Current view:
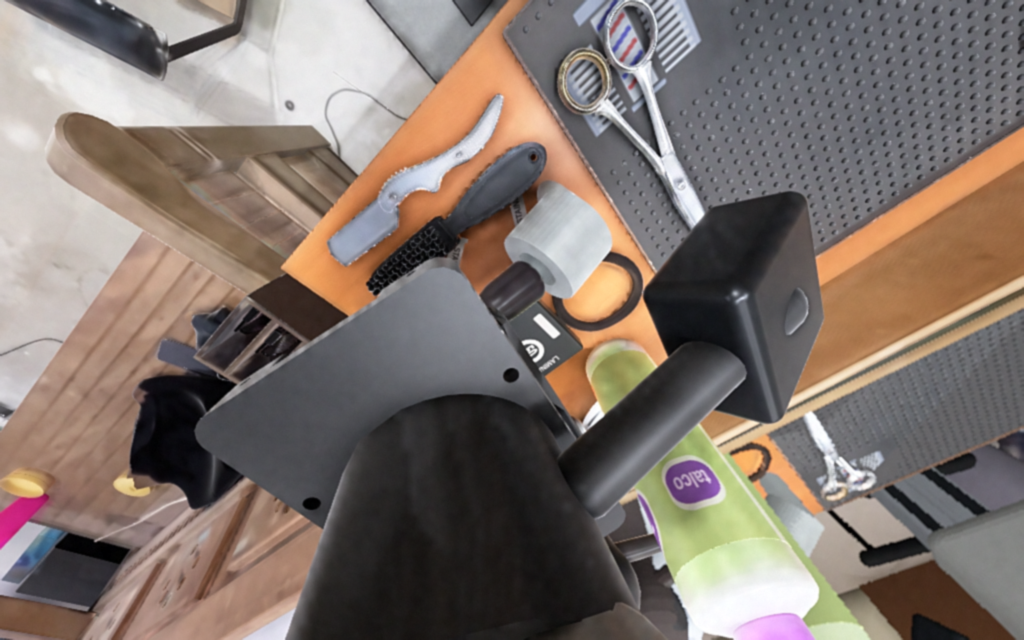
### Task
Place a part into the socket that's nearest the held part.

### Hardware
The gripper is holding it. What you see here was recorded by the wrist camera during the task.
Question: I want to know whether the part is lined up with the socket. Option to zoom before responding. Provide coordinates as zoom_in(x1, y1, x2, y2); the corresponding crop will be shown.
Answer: zoom_in(460, 230, 580, 350)
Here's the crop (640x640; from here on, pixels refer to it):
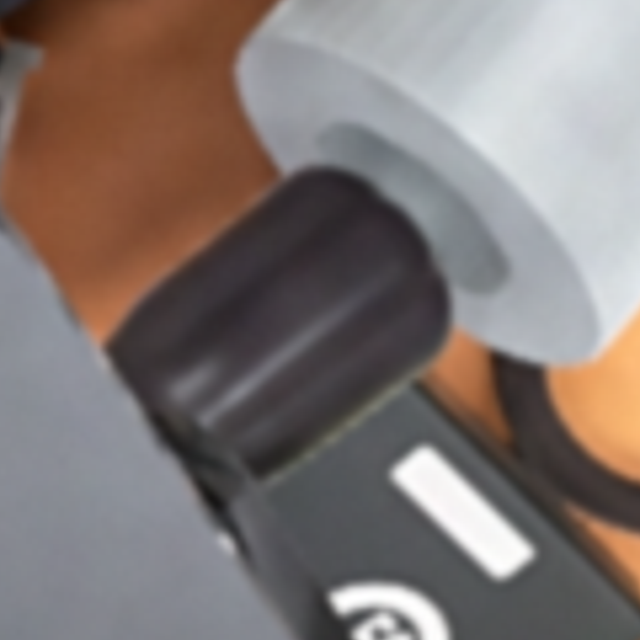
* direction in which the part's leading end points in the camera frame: [0.76, -0.61, 0.21]
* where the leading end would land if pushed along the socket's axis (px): (420, 215)
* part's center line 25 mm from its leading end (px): (218, 380)
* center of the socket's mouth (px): (413, 211)
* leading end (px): (400, 238)
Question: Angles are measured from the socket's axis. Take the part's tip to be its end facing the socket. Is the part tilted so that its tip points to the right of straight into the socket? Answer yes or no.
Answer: yes
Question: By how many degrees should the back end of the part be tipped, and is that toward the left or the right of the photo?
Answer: 11°, toward the right.
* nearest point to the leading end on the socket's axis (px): (393, 233)
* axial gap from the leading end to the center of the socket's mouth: 3.3 mm
